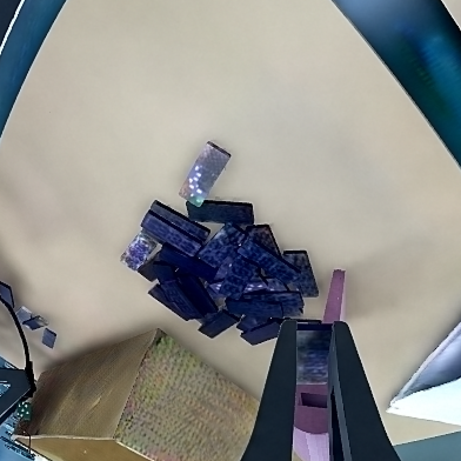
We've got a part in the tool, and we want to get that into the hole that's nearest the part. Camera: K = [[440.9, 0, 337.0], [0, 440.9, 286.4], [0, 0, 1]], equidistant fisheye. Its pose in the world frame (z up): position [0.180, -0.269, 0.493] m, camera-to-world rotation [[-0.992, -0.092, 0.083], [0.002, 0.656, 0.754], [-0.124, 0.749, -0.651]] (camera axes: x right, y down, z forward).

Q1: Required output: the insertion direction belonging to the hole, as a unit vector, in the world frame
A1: [-0.01, 1.00, 0.00]

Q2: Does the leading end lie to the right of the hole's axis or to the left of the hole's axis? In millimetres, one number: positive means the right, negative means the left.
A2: -2

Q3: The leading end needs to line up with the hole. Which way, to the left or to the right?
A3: right

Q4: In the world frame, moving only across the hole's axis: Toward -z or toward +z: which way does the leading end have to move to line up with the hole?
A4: -z

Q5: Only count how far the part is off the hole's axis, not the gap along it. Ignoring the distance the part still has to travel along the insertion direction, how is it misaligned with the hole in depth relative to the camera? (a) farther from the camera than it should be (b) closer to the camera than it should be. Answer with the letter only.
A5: b

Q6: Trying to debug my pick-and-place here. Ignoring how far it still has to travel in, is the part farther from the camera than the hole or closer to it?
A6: Closer

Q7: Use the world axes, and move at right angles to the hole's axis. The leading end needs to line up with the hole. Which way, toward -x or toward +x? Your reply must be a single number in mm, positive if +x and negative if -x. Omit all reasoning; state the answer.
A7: -1

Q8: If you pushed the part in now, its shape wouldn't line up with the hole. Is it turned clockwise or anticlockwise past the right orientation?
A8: It's turned anticlockwise past it.

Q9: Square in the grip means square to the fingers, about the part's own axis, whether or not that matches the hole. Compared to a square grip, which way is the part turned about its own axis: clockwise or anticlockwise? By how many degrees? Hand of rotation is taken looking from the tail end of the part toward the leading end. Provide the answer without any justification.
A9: 2° anticlockwise

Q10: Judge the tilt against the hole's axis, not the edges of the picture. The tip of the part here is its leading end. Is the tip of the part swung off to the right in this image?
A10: No.

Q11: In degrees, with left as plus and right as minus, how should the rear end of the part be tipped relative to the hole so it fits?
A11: +6°

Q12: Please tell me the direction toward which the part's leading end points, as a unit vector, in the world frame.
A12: [0.10, 1.00, 0.01]
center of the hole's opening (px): (317, 400)
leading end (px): (309, 381)
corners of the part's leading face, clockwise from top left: (292, 378), (326, 378), (326, 384), (292, 384)
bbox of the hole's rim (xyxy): [297, 392, 337, 409]
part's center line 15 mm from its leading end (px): (311, 354)
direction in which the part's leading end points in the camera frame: [-0.10, 0.65, 0.75]
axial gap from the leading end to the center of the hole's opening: 22 mm
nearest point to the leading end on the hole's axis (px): (314, 368)
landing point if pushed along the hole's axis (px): (313, 412)
